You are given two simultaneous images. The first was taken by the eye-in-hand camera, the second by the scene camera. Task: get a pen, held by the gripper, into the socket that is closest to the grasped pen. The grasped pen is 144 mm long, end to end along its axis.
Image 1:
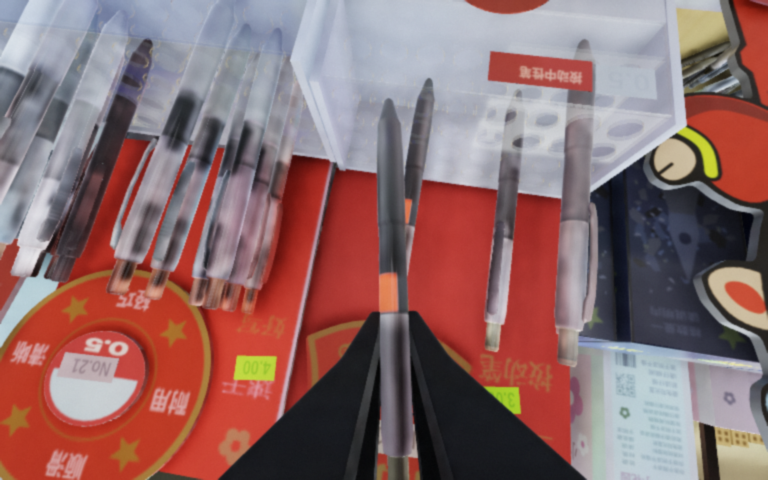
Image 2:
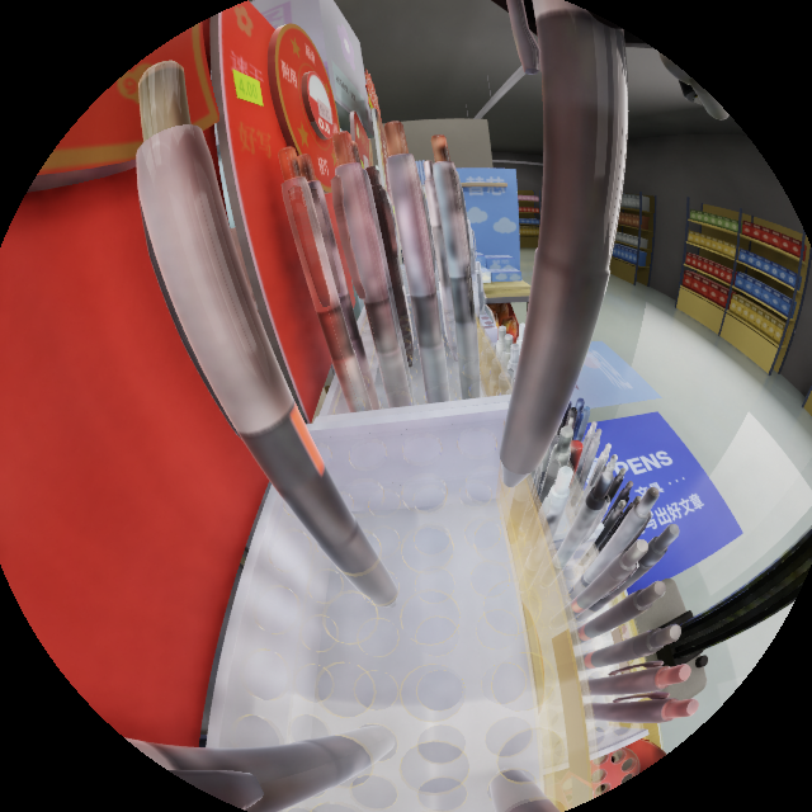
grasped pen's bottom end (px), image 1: (388, 99)
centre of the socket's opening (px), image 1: (383, 103)
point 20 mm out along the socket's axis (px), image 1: (376, 141)
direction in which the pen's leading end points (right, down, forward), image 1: [-0.02, -0.95, 0.31]
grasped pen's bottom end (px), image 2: (509, 482)
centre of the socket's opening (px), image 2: (487, 483)
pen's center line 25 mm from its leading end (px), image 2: (532, 422)
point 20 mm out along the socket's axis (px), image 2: (493, 429)
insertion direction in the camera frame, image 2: [0.12, 0.80, 0.59]
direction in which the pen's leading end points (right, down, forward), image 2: [0.09, 0.68, 0.73]
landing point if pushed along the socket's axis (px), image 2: (508, 488)
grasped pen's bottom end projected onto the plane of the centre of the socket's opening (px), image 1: (389, 95)

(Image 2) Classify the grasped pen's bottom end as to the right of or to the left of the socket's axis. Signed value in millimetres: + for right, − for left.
5.9

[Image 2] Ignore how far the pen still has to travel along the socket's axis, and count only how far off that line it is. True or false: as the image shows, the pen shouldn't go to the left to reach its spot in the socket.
False

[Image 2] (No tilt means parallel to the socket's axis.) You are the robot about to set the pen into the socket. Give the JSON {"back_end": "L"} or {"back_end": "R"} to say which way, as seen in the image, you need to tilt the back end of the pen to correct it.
{"back_end": "L"}

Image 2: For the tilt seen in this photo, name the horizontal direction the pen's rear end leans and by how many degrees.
Right, 5°

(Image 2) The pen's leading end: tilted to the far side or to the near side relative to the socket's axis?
far side

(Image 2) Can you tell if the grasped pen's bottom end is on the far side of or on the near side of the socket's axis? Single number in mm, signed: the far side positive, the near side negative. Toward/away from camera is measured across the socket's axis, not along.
-0.7

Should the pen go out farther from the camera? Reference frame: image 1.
Yes

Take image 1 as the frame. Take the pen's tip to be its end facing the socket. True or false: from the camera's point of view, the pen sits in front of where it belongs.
True

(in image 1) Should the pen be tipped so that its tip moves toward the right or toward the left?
Its tip should move toward the right.

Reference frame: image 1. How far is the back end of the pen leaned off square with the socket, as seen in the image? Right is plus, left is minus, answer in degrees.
10°
